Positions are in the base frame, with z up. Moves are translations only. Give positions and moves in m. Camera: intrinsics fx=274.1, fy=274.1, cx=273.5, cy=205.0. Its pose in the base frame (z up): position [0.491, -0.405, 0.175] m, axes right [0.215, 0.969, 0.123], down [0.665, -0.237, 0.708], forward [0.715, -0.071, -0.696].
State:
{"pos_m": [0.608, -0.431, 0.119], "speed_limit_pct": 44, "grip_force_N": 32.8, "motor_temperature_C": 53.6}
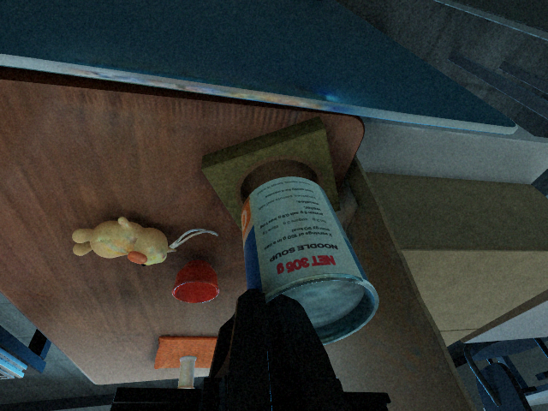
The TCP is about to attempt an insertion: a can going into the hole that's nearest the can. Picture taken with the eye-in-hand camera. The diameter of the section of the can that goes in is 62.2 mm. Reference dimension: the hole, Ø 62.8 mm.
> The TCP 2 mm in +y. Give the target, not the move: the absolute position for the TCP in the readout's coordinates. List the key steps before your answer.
Now at [0.608, -0.431, 0.119]
Move by [0.000, 0.002, 0.000]
x: 0.608 + 0.000 = 0.608
y: -0.431 + 0.002 = -0.429
z: 0.119 + 0.000 = 0.119
So: [0.608, -0.429, 0.119]
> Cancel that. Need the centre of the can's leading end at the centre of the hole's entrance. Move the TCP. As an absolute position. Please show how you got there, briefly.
Now at [0.608, -0.431, 0.119]
Move by [0.006, -0.001, -0.029]
x: 0.608 + 0.006 = 0.614
y: -0.431 - 0.001 = -0.432
z: 0.119 - 0.029 = 0.090
So: [0.614, -0.432, 0.090]
